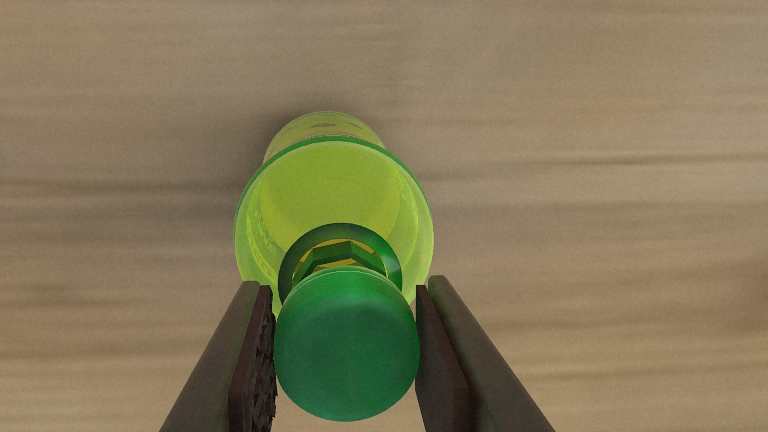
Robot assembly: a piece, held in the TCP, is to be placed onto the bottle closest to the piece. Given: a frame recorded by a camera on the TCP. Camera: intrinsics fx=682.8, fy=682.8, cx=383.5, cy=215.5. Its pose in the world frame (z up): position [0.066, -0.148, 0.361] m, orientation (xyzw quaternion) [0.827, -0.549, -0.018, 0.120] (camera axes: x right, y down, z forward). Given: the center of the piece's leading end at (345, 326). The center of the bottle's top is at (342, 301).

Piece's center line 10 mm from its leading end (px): (346, 349)
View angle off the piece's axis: 27°
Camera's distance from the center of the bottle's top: 16.5 cm
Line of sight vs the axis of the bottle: 20°
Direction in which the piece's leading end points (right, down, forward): [-0.09, -0.31, 0.95]
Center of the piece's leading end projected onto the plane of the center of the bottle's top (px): (342, 303)
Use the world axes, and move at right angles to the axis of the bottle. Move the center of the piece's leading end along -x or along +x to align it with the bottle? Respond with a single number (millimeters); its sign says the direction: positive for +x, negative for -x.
0.4
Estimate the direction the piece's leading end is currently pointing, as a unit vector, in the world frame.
[0.09, 0.03, -1.00]
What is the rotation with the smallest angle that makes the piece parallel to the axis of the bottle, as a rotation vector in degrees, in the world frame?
[-2, 5, 0]
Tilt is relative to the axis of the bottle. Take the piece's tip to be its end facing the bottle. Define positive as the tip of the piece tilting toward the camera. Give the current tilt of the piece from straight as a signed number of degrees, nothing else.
5
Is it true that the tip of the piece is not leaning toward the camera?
No
